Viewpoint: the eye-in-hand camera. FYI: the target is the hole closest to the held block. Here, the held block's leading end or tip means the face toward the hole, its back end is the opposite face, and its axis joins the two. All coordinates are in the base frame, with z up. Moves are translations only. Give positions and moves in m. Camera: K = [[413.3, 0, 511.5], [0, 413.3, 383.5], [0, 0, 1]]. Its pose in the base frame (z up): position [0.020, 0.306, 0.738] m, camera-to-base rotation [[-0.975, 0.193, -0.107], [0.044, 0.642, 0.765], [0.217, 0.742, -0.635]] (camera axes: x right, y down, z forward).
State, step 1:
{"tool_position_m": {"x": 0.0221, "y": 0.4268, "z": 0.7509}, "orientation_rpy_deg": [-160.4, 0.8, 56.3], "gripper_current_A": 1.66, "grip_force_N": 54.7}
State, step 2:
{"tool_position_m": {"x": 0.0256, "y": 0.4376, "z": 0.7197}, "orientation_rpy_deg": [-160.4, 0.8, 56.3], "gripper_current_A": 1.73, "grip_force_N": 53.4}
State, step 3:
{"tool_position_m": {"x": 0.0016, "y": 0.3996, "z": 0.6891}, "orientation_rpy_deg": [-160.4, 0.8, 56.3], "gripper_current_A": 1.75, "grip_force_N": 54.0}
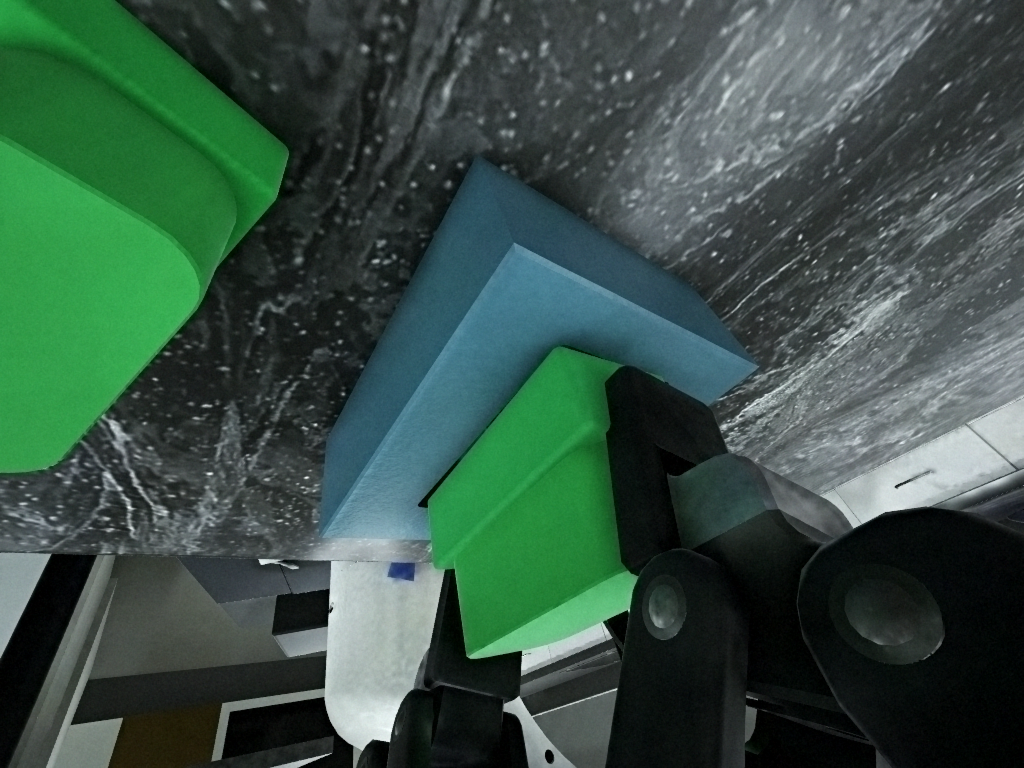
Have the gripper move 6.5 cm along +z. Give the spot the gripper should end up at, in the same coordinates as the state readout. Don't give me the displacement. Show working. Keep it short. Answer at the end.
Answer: Now at {"x": 0.0016, "y": 0.3996, "z": 0.6891}
Move by {"x": 0.0000, "y": 0.0000, "z": 0.0650}
x: 0.0016 + 0.0000 = 0.0016
y: 0.3996 + 0.0000 = 0.3996
z: 0.6891 + 0.0650 = 0.7541
So: {"x": 0.0016, "y": 0.3996, "z": 0.7541}
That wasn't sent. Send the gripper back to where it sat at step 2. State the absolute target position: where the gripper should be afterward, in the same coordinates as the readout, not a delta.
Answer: {"x": 0.0256, "y": 0.4376, "z": 0.7197}
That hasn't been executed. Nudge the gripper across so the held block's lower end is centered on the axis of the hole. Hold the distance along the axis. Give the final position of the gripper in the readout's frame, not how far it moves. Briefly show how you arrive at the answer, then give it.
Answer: Now at {"x": 0.0016, "y": 0.3996, "z": 0.6891}
Move by {"x": -0.0002, "y": 0.0038, "z": 0.0000}
x: 0.0016 - 0.0002 = 0.0014
y: 0.3996 + 0.0038 = 0.4034
z: 0.6891 + 0.0000 = 0.6891
So: {"x": 0.0014, "y": 0.4034, "z": 0.6891}
